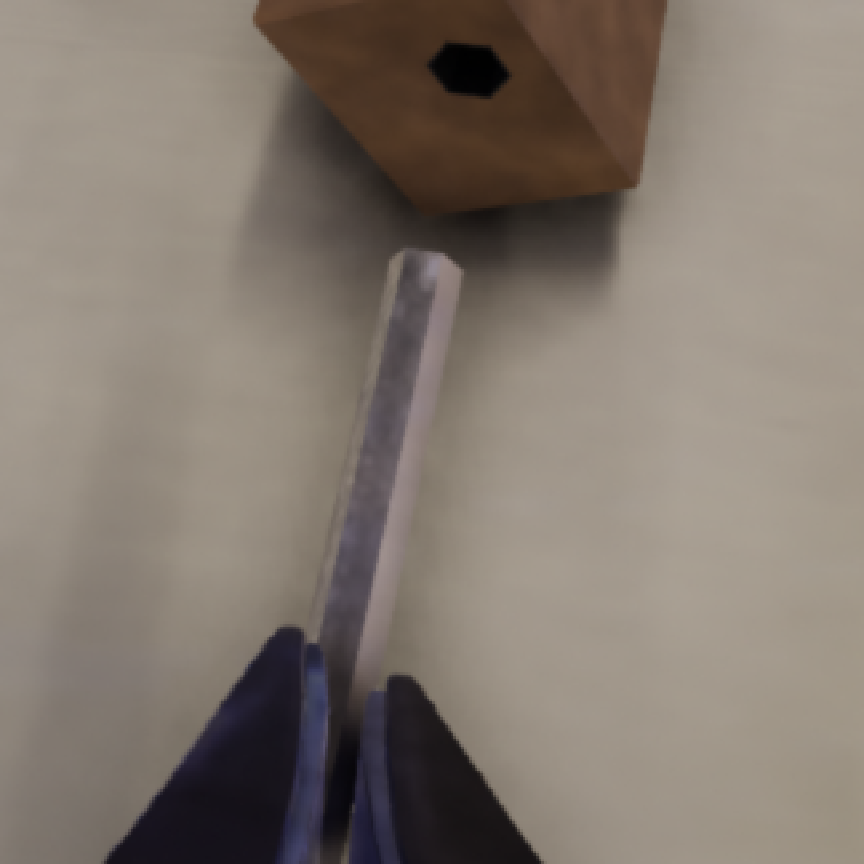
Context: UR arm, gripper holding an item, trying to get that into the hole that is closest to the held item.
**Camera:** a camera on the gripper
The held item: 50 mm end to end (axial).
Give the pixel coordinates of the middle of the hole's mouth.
(468, 70)

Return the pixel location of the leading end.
(427, 264)

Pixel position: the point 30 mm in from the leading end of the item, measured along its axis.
(337, 676)

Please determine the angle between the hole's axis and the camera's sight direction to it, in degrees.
53°

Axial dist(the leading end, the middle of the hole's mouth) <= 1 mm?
no

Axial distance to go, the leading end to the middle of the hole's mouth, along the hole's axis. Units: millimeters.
18.1 mm

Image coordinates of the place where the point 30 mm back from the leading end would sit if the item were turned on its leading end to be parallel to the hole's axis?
(333, 662)

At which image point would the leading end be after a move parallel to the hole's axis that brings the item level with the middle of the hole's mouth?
(471, 75)

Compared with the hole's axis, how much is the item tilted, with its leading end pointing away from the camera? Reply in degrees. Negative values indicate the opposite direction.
-8

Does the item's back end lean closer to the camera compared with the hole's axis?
no
